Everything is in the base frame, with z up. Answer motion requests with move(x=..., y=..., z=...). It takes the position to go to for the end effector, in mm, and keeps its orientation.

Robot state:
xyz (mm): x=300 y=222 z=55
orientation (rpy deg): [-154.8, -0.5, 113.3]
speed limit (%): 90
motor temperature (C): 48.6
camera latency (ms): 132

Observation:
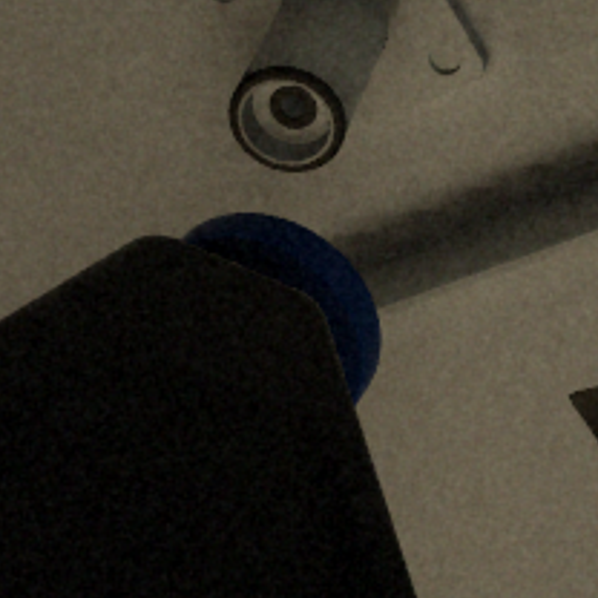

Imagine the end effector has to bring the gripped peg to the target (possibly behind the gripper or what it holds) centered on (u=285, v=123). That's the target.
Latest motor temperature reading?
48.6 C
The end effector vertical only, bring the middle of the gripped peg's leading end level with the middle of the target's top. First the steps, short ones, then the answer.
Now at x=300 y=222 z=55
Move by x=0 y=0 z=-22
x: 300 + 0 = 300
y: 222 + 0 = 222
z: 55 - 22 = 33
So: move(x=300, y=222, z=33)
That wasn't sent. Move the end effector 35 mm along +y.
move(x=300, y=257, z=55)
